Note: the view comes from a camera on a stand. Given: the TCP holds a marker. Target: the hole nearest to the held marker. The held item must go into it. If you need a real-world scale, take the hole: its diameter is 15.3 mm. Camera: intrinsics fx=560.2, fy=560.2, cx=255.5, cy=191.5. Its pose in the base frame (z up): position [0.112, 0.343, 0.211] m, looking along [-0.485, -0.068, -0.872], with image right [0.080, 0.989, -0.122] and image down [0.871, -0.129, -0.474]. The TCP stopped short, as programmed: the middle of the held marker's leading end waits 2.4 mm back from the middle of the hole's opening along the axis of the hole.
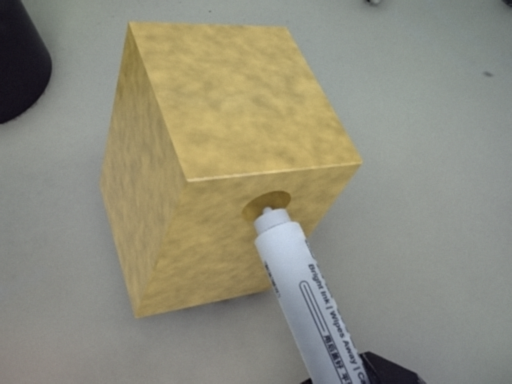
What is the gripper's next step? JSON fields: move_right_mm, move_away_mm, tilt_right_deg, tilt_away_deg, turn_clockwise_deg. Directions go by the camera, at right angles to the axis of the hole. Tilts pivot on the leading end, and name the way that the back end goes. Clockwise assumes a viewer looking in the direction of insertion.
{"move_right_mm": 0.3, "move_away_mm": 4.2, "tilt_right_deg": 0, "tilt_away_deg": -7, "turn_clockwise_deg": 0}

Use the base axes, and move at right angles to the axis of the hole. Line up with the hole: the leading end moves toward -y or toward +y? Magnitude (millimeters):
+y, 1 mm

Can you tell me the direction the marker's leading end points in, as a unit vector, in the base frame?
[-0.95, -0.28, 0.12]

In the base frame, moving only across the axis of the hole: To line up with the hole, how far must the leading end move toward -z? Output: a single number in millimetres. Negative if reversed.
4

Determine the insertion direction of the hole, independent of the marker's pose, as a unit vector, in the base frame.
[-0.96, -0.27, 0.00]

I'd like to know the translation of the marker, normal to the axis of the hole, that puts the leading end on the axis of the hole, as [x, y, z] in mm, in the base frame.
[-0.2, 0.6, -4.2]
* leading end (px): [265, 207]
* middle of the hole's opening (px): [266, 206]
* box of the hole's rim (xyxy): [241, 190, 290, 221]
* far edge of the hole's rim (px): [271, 217]
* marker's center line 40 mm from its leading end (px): [325, 344]
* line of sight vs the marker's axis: 70°
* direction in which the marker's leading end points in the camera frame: [-0.37, -0.85, 0.37]
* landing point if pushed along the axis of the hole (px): [262, 200]
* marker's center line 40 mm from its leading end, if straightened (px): [324, 340]
